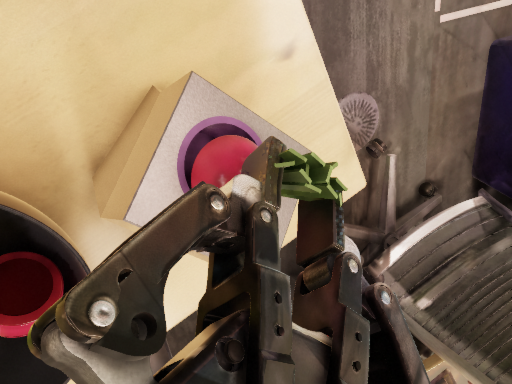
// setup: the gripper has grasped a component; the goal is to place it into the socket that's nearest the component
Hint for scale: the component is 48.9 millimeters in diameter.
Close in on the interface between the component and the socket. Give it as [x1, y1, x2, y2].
[140, 0, 430, 290]
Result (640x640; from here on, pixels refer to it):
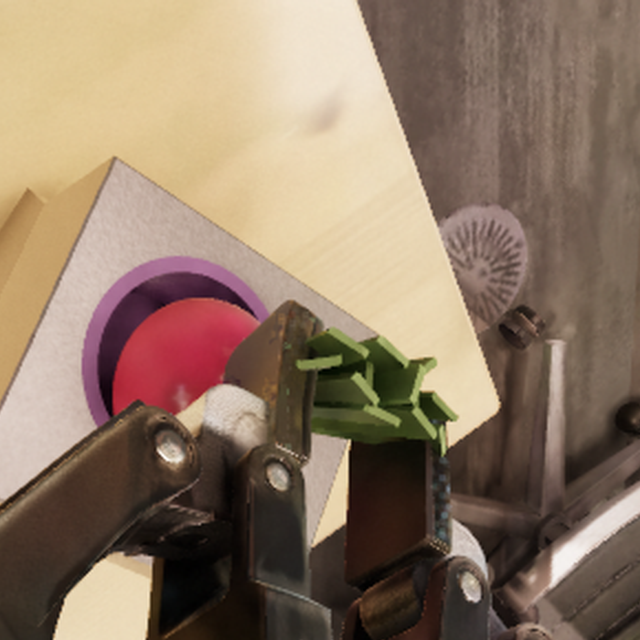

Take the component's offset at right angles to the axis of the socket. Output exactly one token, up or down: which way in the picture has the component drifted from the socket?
down

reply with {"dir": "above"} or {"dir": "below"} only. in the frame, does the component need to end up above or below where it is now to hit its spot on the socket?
{"dir": "above"}

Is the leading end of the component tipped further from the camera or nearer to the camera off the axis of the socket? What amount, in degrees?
Further, 2°

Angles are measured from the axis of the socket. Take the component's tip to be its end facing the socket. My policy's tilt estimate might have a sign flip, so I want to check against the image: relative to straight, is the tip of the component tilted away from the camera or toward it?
The tip is tilted away from the camera.

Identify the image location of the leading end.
(204, 398)

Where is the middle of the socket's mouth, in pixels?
(190, 371)

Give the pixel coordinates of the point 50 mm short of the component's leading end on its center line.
(321, 388)

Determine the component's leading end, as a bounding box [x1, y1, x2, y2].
[111, 299, 288, 497]

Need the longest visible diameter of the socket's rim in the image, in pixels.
199 px

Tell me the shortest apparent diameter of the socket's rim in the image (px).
174 px

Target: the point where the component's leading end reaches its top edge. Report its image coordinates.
(191, 298)

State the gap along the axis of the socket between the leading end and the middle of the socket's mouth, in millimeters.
5.3 mm

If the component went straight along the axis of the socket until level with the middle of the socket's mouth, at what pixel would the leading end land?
(194, 399)
